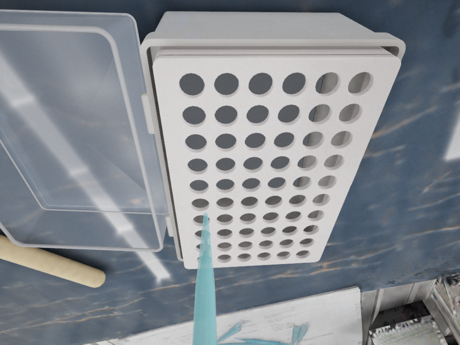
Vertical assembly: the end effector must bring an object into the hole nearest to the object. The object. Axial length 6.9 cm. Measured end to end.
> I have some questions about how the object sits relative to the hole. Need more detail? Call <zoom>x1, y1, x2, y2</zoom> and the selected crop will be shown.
<zoom>160, 170, 280, 290</zoom>
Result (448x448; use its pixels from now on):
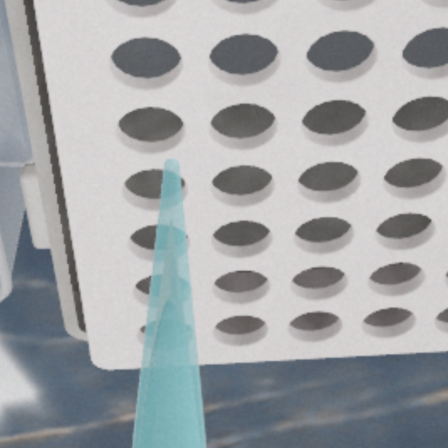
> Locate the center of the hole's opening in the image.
(150, 131)
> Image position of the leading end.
(171, 163)
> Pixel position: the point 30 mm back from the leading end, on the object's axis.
(169, 426)
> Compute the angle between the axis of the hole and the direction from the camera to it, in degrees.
47°
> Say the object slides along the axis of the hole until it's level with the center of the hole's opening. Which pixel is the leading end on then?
(171, 119)
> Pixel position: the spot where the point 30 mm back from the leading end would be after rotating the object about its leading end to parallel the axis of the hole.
(174, 427)
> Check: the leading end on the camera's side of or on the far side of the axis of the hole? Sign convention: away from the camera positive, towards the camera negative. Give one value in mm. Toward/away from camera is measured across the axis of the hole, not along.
-2
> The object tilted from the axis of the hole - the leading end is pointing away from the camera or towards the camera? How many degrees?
0°
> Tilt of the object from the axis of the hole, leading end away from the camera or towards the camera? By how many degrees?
0°
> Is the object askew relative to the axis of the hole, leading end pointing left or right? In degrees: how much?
right, 1°
